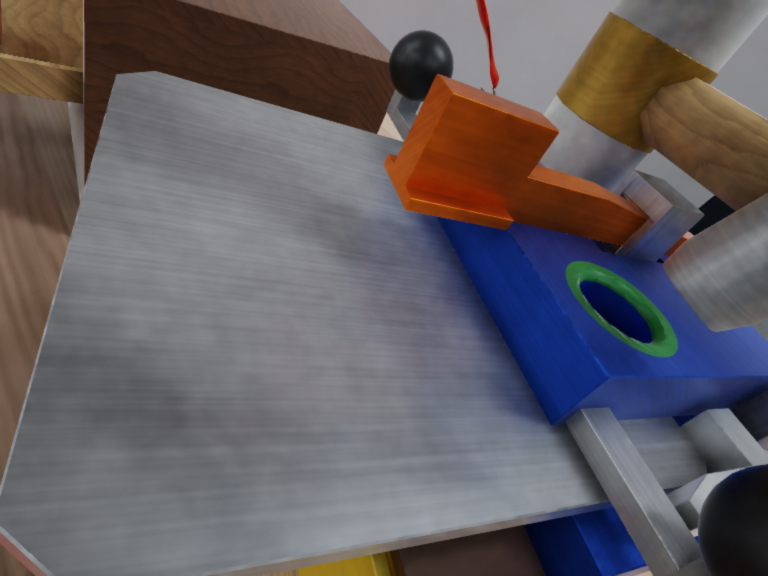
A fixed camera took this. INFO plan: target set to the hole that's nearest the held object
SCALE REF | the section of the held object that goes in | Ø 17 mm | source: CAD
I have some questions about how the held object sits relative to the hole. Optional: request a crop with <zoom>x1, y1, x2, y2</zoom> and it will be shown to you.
<zoom>428, 200, 768, 540</zoom>
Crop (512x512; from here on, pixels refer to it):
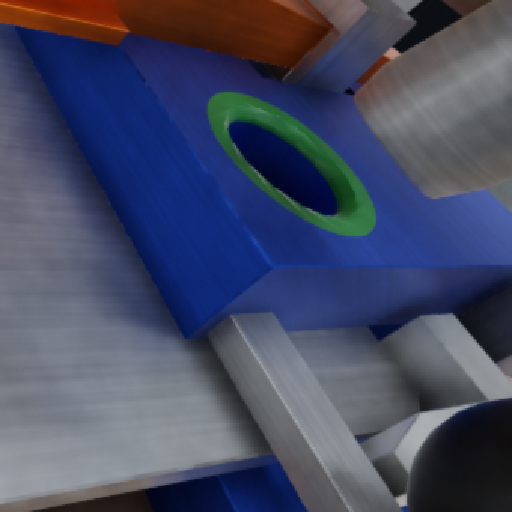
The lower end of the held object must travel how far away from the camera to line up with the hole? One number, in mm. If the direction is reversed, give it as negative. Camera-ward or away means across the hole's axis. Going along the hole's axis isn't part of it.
+8.4
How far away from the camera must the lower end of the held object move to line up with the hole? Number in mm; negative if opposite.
+8.4
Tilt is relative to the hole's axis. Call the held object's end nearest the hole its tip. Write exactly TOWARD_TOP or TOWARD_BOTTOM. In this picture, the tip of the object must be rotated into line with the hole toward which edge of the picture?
TOWARD_BOTTOM
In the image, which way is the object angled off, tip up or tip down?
Tip up
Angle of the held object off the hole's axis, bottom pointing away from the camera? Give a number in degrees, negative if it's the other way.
-11
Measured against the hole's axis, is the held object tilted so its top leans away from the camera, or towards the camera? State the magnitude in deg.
away, 11°
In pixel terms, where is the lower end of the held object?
x=391, y=146
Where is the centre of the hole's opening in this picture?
x=290, y=158
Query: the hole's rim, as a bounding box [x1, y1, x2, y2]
[229, 109, 351, 214]
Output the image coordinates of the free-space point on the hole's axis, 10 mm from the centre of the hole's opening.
x=344, y=107
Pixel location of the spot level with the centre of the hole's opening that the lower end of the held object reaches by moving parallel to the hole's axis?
x=312, y=212
